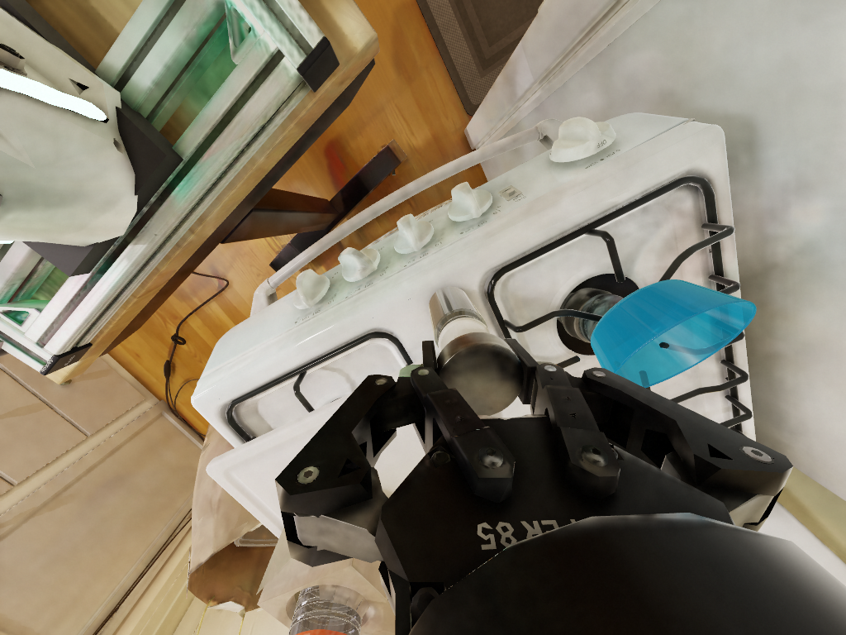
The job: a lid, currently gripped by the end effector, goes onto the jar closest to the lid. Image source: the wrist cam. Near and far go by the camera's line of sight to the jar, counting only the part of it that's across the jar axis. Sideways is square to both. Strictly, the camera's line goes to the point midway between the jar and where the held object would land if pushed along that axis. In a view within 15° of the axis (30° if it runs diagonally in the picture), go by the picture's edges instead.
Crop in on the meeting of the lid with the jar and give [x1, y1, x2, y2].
[390, 240, 570, 420]
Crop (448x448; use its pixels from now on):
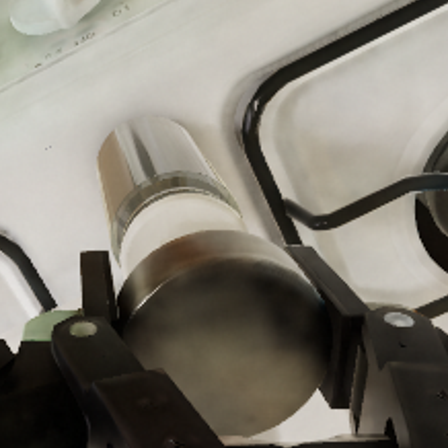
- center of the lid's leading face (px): (211, 319)
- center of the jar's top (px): (188, 262)
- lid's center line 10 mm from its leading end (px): (221, 345)
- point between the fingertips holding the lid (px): (191, 280)
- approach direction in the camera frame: [-0.04, -0.35, 0.94]
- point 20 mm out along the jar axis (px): (202, 295)
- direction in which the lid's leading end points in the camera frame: [-0.05, -0.35, 0.94]
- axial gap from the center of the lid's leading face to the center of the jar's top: 50.2 mm
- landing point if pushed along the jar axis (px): (173, 228)
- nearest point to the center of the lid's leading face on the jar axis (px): (229, 361)
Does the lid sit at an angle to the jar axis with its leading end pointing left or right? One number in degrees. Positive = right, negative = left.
0
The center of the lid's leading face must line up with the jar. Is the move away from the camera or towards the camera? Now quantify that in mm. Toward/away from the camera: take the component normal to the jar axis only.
away, 12.0 mm
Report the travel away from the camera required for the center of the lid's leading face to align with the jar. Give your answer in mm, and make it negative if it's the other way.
+12.0
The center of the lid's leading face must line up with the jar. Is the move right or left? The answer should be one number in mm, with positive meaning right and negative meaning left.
+0.3
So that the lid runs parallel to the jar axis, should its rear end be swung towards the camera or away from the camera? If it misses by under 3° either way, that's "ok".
ok
